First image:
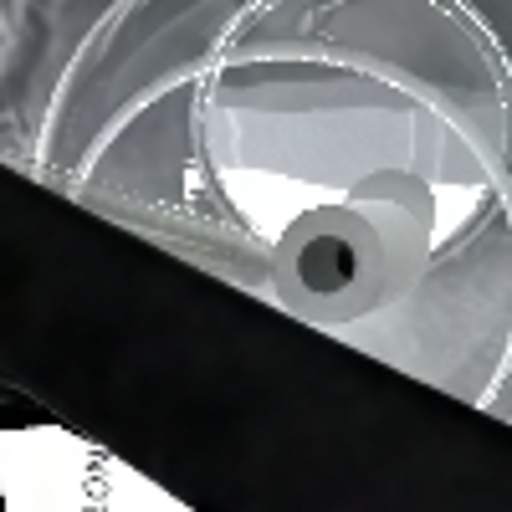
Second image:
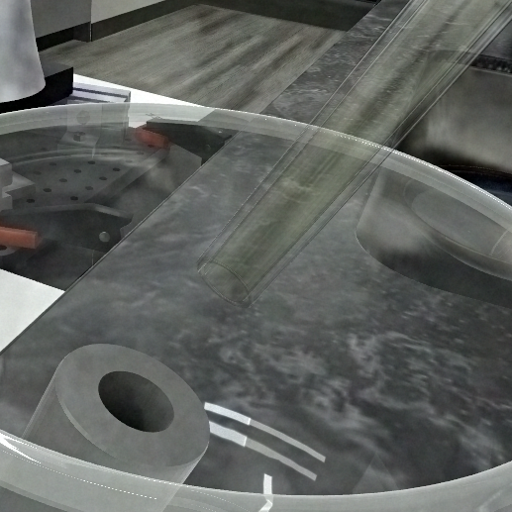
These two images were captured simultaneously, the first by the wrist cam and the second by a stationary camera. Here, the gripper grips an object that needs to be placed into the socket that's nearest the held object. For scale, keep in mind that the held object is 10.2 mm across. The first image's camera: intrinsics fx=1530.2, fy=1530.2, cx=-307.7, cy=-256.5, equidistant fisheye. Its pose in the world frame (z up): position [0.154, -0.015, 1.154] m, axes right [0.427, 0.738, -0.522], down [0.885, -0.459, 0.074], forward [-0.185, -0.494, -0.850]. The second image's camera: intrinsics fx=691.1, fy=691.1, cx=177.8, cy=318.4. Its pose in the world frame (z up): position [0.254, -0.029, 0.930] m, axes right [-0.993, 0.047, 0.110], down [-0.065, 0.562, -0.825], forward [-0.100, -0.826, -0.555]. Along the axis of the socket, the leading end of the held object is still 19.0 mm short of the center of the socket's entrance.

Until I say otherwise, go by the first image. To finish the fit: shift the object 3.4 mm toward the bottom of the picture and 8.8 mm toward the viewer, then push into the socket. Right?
No. Swing the object's back end 7.6 deg toward the bottom of the picture, pivoting on its leading end. Then make that move, and guide it straight in.
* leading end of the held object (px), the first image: [253, 260]
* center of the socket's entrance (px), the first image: [326, 264]
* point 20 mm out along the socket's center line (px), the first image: [297, 270]
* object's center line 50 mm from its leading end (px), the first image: [157, 234]
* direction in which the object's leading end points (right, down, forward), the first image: [0.62, 0.37, 0.69]
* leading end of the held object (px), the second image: [224, 282]
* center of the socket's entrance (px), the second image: [136, 400]
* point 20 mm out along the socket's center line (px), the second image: [201, 294]
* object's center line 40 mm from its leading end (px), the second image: [431, 42]
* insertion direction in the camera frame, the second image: [-0.45, 0.75, 0.48]
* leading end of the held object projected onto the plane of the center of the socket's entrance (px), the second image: [165, 376]
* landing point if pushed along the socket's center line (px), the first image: [283, 255]

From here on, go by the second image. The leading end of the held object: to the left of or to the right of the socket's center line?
right

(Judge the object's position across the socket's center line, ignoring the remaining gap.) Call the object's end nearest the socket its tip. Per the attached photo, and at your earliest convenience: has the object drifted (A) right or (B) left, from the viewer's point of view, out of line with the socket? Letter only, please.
A
